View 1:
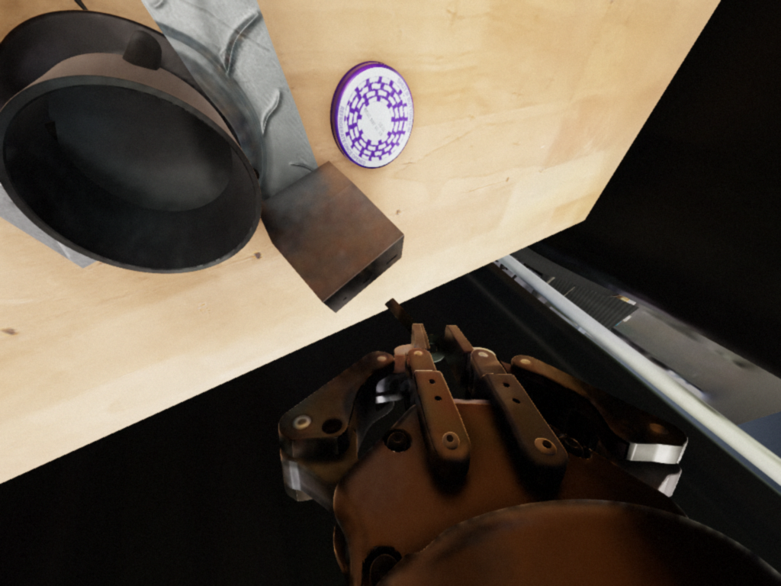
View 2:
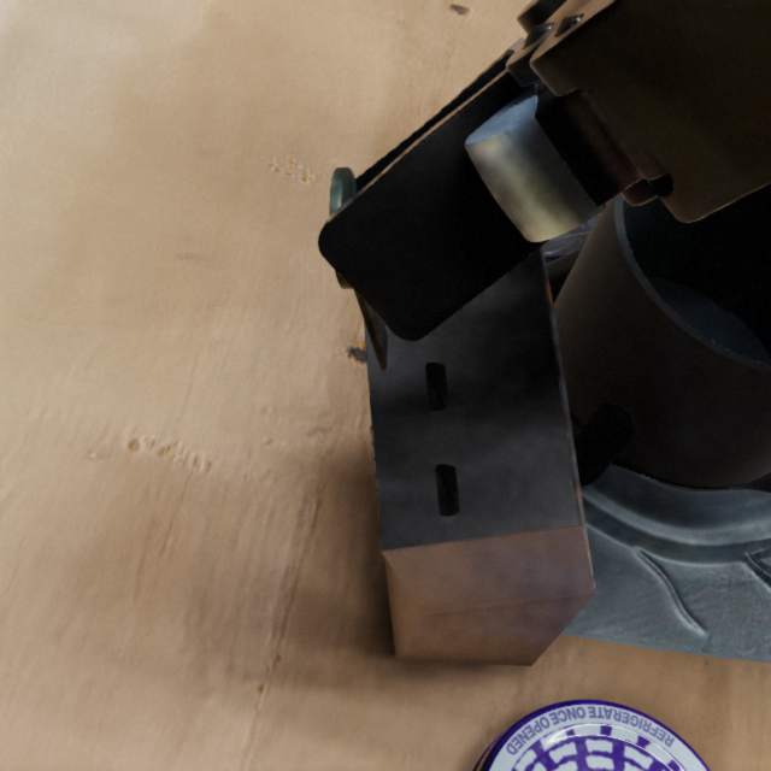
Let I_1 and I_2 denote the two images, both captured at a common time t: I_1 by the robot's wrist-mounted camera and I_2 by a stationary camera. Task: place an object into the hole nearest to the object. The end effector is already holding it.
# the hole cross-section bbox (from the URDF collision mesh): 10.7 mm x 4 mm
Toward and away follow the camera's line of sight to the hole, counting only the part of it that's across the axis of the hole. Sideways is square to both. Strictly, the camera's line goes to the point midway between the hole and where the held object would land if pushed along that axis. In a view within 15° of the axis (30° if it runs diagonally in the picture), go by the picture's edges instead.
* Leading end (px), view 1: (388, 300)
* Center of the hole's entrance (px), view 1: (368, 278)
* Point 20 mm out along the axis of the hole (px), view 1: (387, 299)
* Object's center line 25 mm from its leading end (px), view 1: (412, 326)
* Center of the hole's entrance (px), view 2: (437, 386)
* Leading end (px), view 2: (384, 353)
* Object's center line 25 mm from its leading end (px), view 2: (365, 289)
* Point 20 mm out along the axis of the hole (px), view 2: (419, 343)
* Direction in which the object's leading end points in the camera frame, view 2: [0.13, 0.40, 0.91]
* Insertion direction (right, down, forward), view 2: [0.20, 0.39, 0.90]
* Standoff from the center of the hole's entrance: 20 mm
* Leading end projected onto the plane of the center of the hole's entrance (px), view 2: (404, 394)
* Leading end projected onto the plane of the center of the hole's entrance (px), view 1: (370, 280)
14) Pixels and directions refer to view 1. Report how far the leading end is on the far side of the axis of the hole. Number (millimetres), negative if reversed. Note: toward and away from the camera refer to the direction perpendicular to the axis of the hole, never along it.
7
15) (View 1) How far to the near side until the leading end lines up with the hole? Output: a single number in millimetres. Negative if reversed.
7
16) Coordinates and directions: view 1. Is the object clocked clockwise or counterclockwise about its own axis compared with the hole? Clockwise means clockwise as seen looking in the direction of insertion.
Clockwise
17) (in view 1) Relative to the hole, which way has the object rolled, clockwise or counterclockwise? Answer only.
Clockwise
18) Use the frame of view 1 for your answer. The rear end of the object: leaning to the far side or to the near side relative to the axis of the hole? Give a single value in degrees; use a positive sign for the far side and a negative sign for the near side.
-3.9
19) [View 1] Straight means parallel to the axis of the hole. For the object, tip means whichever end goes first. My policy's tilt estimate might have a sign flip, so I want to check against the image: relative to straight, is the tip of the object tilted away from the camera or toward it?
The tip is tilted away from the camera.
